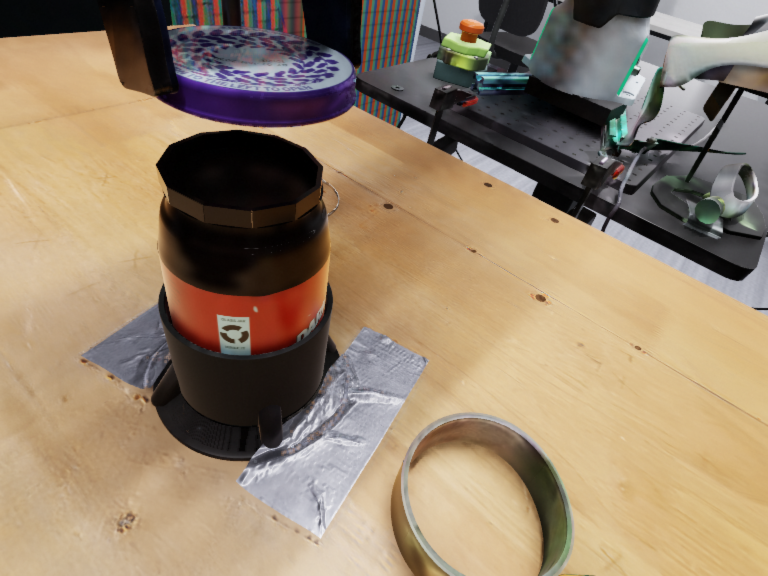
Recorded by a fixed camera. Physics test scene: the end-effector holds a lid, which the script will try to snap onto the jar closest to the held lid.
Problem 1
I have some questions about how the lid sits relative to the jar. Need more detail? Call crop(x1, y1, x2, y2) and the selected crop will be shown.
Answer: crop(50, 0, 420, 370)
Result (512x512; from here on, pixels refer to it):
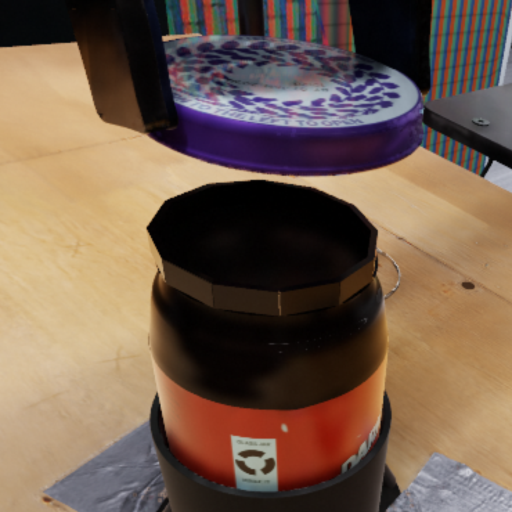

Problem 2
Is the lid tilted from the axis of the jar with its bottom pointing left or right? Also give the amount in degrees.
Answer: Right, 1°

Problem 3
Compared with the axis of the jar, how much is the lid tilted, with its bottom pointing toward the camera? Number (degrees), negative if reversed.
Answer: 1

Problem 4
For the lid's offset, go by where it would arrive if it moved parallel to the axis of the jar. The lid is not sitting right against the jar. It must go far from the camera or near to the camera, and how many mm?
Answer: Far from the camera, by 2.4 mm.
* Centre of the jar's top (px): (269, 229)
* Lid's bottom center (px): (285, 117)
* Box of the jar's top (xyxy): [147, 179, 377, 290]
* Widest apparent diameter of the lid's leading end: 293 px
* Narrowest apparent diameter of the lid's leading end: 102 px
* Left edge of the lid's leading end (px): (131, 104)
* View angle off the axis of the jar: 61°
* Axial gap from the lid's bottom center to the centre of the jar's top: 31.2 mm
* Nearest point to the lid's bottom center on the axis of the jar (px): (265, 111)
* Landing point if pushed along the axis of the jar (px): (286, 234)
